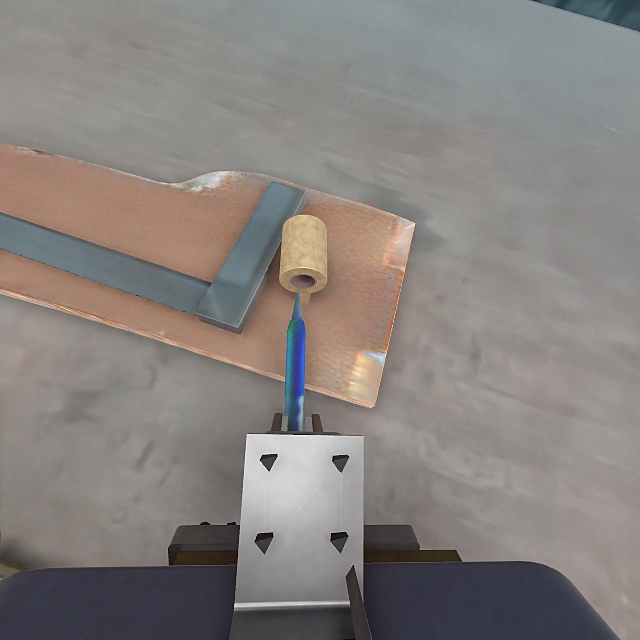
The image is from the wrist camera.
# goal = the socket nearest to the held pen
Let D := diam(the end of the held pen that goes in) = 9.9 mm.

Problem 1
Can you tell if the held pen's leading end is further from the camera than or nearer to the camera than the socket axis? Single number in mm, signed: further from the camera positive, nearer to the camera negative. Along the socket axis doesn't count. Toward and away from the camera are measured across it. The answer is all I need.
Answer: -3.2

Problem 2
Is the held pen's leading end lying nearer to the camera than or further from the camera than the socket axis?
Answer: Nearer

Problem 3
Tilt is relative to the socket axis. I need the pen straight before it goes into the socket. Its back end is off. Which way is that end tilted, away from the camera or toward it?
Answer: Away from the camera.

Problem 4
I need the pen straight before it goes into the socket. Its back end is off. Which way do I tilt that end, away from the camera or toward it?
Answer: Toward the camera.

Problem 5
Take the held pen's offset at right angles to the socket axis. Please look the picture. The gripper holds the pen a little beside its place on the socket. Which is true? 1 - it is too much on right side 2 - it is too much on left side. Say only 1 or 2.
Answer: 2

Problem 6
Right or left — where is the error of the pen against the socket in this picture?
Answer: Left

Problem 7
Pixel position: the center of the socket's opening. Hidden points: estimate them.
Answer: [303, 281]

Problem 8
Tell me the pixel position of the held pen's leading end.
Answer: [297, 292]

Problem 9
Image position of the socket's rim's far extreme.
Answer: [303, 287]

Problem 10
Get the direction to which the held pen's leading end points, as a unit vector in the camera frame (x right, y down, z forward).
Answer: [0.01, -0.97, 0.23]

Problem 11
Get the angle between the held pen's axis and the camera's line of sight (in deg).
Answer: 72 degrees

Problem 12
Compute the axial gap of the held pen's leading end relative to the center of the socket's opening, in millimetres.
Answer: 10.0 mm

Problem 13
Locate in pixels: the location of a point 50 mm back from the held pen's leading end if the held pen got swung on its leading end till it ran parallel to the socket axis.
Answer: [294, 370]

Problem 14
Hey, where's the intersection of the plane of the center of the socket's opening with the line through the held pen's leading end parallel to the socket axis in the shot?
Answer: [298, 278]
